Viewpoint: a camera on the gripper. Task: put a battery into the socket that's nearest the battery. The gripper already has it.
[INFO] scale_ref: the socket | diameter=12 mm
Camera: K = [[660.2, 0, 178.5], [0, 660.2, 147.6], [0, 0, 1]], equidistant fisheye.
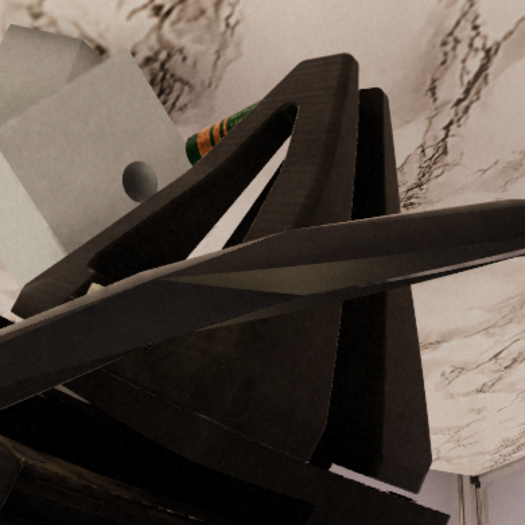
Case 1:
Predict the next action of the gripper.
Swing the battery's rear end 5° toward the bottom of the picture and 11° nearer to the camera, pivoting on its leading end. Move the battery 1.6 mm toward the bottom of the picture and 2.1 mm further from the camera. Then push it straight in.
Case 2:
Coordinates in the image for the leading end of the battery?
(196,155)
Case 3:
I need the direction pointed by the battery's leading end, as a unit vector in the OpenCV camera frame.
[-0.69, 0.35, 0.63]
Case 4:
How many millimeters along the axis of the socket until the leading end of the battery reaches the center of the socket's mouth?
29.3 mm
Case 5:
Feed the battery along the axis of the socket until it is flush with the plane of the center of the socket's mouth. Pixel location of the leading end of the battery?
(132,178)
